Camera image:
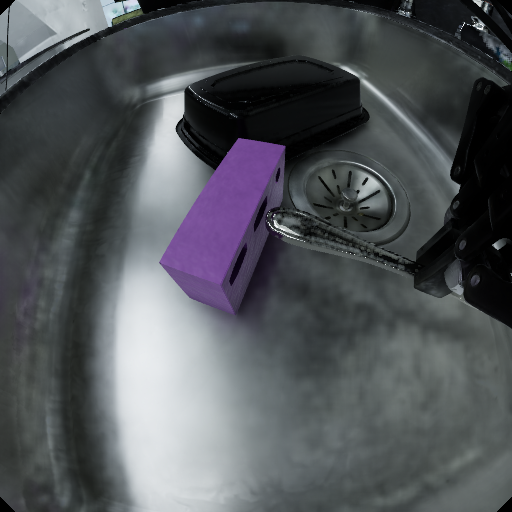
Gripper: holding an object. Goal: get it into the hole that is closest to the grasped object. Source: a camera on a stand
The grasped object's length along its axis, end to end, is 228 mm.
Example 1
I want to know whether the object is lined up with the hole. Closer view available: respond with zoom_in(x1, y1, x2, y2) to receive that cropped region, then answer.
zoom_in(250, 150, 410, 310)
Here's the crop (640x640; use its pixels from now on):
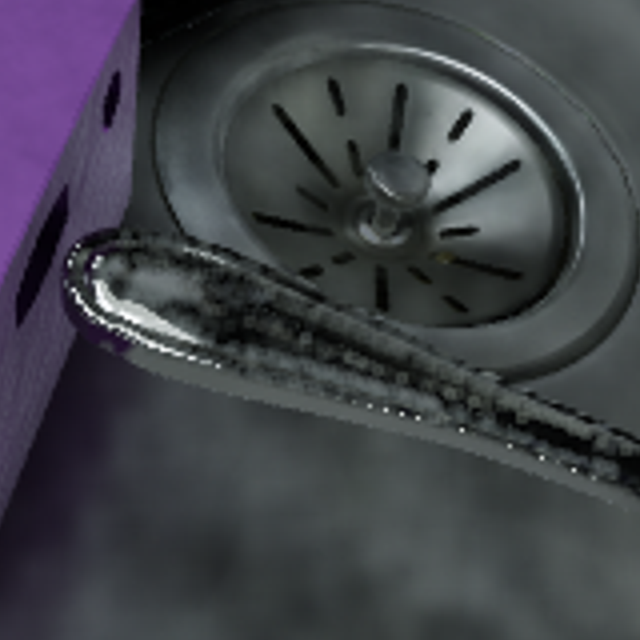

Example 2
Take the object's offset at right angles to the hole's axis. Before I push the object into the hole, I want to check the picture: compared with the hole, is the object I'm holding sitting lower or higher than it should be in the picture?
lower

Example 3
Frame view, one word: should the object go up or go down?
up

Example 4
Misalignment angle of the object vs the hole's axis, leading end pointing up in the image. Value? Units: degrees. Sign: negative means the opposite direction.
3

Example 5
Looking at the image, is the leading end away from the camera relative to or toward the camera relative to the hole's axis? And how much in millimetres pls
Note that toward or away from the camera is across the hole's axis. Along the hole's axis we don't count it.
Unclear from this view: somewhere between 2.0 mm toward and 9.0 mm away. I'd look again from closer, or from another side.

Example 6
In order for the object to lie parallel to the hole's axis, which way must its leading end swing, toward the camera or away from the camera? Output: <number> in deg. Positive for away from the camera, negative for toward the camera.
-1
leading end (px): (64, 266)
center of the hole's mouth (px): (43, 254)
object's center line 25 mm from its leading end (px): (235, 323)
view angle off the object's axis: 77°
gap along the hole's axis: 3.4 mm
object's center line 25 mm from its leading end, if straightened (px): (238, 313)
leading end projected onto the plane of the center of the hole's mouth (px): (42, 260)
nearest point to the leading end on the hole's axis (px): (66, 259)
